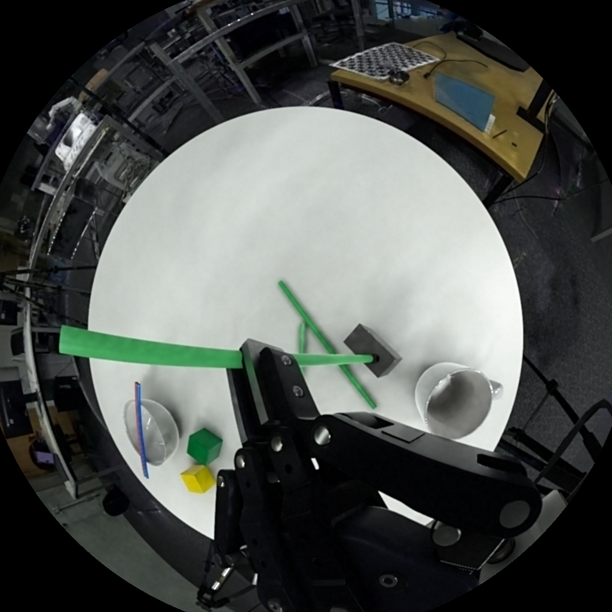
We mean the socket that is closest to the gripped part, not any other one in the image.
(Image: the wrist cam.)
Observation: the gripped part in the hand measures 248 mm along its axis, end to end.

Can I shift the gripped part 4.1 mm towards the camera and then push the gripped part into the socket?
Yes. It's already straight, so go ahead.
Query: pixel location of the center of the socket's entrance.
[374, 358]
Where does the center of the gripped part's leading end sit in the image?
[369, 358]
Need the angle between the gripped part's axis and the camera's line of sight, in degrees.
17 degrees
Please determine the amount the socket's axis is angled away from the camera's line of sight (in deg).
15 degrees
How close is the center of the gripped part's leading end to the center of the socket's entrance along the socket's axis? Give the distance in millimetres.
Unclear at this size: roughly 0 to 19 mm. A closer look would settle it.
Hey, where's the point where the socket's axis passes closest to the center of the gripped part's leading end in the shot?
[373, 358]
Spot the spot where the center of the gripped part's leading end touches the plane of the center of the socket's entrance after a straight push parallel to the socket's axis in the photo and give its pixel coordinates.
[370, 358]
